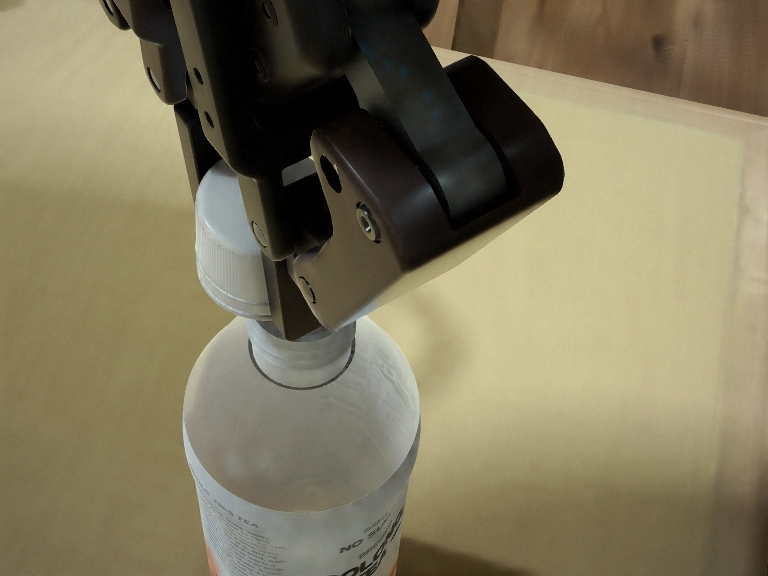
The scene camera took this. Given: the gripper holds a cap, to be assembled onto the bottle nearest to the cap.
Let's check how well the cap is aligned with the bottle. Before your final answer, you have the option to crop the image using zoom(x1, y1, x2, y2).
zoom(150, 120, 440, 410)
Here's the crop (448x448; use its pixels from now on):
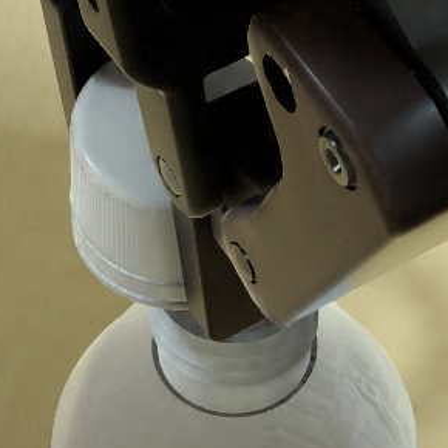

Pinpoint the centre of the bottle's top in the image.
x=234, y=274

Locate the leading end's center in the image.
x=183, y=217

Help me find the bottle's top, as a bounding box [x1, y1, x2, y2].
[152, 207, 315, 343]

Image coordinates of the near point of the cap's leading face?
x=185, y=311

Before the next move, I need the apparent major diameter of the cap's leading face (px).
222 px

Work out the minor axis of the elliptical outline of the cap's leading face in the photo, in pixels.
181 px

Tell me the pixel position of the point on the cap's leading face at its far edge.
x=182, y=129

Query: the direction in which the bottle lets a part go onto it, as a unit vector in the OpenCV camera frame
[-0.05, 0.56, 0.83]

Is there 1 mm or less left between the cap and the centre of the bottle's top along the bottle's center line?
No

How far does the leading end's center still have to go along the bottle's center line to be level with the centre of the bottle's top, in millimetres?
15 mm

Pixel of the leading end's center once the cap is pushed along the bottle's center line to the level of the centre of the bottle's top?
x=186, y=274

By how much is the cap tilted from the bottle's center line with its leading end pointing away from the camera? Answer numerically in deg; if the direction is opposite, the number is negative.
0

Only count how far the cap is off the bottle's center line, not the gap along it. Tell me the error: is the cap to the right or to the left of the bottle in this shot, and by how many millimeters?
To the left, 7 millimeters

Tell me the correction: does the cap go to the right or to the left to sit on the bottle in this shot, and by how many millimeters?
To the right, 7 millimeters

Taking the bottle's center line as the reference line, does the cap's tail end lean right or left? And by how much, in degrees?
0°

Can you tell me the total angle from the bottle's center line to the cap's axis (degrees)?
0°
